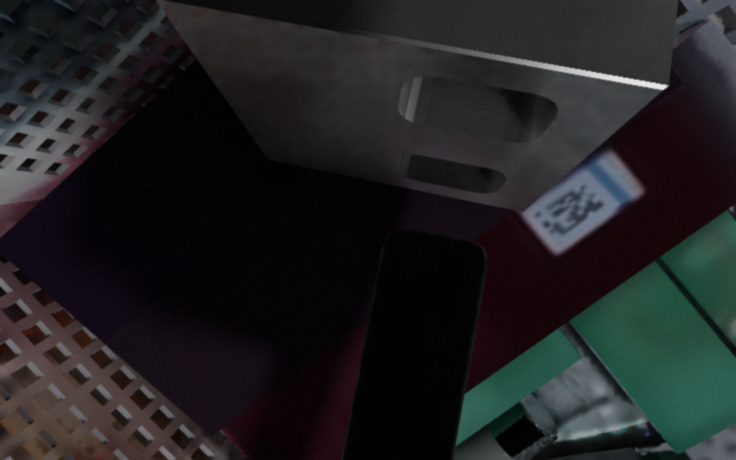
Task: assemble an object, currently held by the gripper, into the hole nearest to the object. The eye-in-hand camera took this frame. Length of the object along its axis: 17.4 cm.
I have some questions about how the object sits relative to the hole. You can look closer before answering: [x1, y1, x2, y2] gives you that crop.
[230, 40, 650, 460]
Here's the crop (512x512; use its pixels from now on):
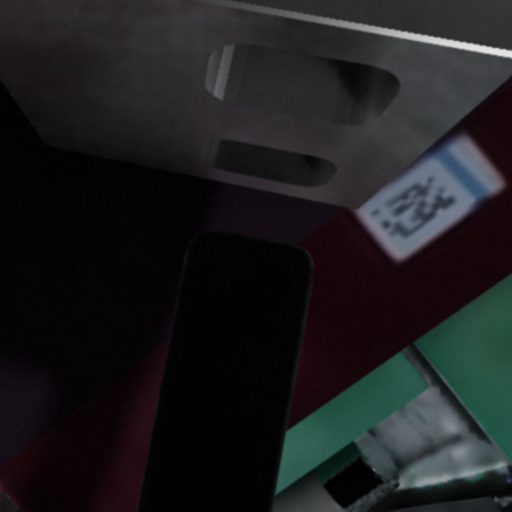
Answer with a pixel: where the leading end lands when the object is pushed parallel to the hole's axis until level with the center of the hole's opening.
x=265, y=172
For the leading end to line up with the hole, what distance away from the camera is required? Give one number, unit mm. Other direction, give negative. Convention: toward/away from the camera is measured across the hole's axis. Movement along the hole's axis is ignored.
-4.6
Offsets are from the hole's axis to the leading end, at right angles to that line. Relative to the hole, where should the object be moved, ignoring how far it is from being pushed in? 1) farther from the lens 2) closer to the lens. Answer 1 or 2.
2
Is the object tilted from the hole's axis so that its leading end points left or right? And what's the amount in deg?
left, 1°
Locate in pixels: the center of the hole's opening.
x=266, y=164
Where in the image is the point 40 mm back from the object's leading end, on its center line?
x=211, y=456
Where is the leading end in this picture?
x=251, y=239
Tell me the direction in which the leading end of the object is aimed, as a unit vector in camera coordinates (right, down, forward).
[0.21, -0.96, 0.19]
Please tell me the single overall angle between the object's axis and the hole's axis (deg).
1°
